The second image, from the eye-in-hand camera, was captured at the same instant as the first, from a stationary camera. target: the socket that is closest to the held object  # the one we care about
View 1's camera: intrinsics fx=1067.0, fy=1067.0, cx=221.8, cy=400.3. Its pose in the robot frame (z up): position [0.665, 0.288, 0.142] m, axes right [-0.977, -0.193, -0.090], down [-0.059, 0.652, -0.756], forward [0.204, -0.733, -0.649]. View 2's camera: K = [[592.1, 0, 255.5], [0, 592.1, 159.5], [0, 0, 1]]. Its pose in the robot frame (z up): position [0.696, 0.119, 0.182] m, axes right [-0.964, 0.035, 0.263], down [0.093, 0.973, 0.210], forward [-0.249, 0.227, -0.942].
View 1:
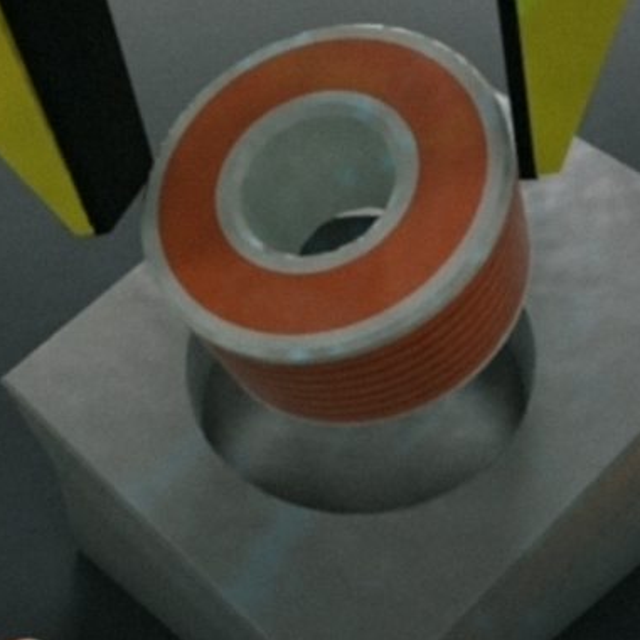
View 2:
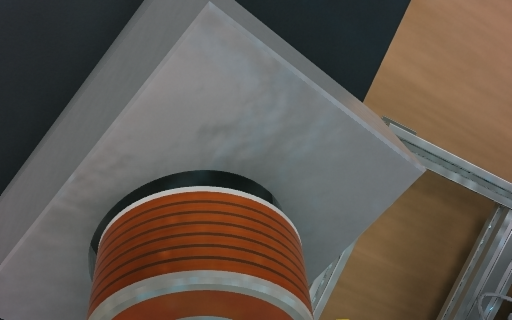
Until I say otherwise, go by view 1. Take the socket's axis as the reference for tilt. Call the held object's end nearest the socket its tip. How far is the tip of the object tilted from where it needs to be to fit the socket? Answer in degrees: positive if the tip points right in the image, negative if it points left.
+12°
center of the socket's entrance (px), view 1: (356,353)
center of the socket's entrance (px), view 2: (192,254)
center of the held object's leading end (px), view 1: (361,273)
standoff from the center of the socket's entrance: 9 mm
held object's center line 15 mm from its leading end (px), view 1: (332,216)
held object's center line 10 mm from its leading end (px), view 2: (201,294)
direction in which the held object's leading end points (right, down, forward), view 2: [-0.07, -0.66, 0.75]
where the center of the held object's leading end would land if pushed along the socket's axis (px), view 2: (194,230)
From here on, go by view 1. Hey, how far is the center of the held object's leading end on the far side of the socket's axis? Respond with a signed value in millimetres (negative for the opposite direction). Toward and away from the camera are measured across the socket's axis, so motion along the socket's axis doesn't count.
7
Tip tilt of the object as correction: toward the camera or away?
As correction, the tip should be tilted 7° toward the camera.
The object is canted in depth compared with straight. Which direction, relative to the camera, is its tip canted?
Away from the camera
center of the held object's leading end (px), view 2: (201,256)
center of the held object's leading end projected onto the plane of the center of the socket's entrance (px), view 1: (363,310)
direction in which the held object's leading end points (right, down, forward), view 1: [0.35, 0.36, 0.87]
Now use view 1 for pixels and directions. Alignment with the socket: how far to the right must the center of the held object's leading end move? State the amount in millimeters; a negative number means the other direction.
-1
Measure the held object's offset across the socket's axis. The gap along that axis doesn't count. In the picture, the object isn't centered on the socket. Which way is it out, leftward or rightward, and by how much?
Rightward, 1 mm
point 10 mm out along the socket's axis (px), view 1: (352,313)
